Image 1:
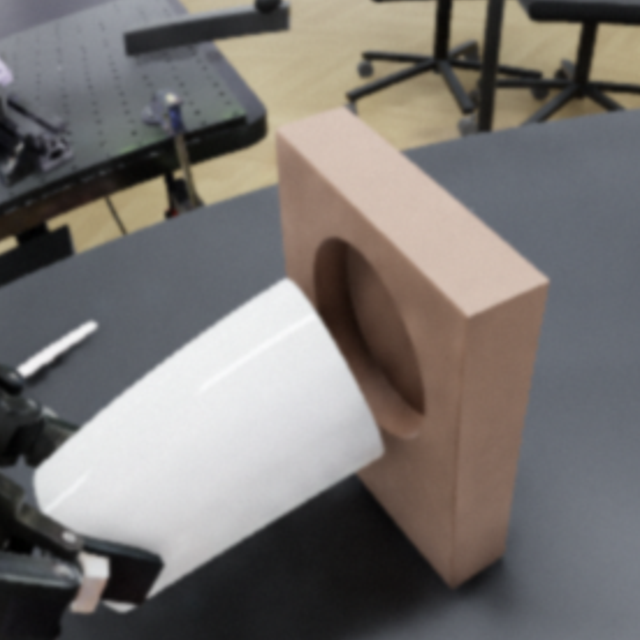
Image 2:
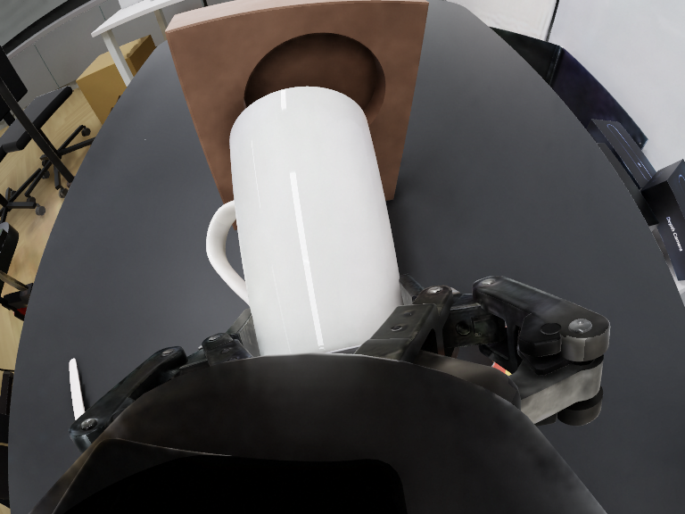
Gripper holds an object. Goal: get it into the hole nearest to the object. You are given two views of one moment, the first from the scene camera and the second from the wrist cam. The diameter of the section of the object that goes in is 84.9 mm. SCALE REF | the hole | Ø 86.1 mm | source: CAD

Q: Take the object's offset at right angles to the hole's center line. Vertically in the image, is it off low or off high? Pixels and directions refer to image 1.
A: Low
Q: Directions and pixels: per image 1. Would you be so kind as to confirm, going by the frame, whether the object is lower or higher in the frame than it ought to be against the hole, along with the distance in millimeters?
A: Lower, 4.1 mm
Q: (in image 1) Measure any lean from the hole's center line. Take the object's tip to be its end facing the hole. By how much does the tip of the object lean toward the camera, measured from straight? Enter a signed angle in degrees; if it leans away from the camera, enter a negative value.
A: 10°
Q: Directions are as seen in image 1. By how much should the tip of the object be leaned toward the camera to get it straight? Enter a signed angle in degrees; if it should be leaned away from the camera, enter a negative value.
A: -10°
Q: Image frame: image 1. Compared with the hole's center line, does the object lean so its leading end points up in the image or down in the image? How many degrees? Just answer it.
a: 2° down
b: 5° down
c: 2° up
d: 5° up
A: d
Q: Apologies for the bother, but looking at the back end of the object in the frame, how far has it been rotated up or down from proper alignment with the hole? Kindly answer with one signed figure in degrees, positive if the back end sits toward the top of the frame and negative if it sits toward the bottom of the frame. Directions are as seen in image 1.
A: -5°
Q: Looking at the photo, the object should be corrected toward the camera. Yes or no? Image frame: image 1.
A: Yes
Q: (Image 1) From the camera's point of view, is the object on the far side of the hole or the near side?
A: The far side
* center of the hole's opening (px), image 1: (364, 340)
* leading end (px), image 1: (333, 367)
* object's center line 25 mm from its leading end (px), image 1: (282, 399)
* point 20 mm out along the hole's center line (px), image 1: (320, 362)
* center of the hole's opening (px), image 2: (316, 99)
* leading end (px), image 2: (299, 138)
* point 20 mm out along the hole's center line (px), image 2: (323, 117)
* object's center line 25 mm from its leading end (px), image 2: (304, 170)
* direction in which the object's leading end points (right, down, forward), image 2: [-0.18, -0.92, 0.34]
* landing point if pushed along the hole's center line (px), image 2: (297, 130)
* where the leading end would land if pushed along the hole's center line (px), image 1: (350, 358)
